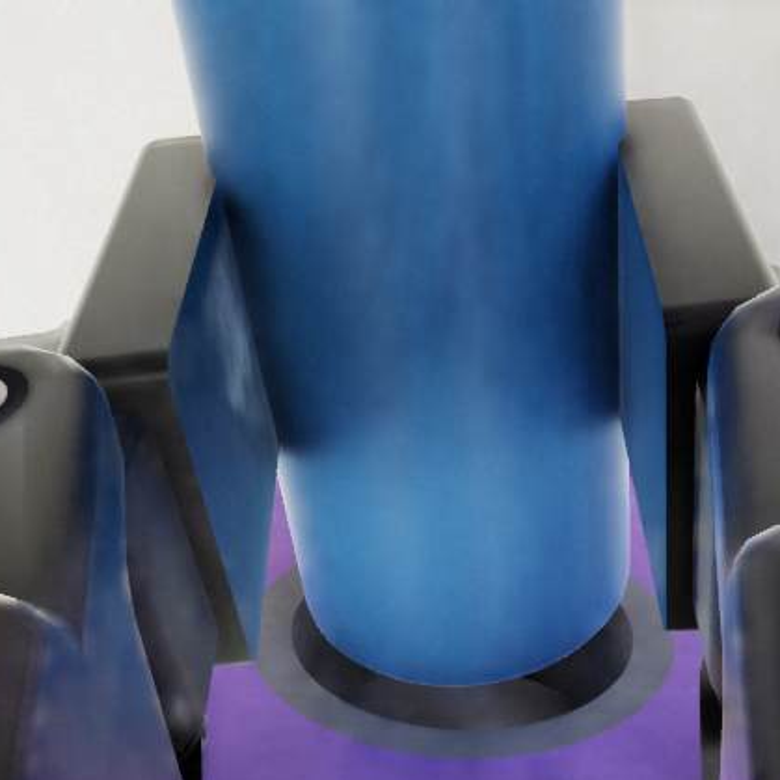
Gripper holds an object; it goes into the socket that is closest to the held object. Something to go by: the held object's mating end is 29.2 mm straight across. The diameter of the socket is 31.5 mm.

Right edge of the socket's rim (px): [633, 633]
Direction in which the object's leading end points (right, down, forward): [0.06, 0.73, 0.68]
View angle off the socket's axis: 57°
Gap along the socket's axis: 6 mm
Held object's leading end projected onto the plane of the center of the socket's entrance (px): [465, 628]
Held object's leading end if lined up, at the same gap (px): [465, 571]
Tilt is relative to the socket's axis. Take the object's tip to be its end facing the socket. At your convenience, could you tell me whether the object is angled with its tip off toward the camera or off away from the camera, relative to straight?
Away
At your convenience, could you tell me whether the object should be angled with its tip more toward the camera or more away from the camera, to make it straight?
Toward
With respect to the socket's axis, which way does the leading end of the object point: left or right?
Right
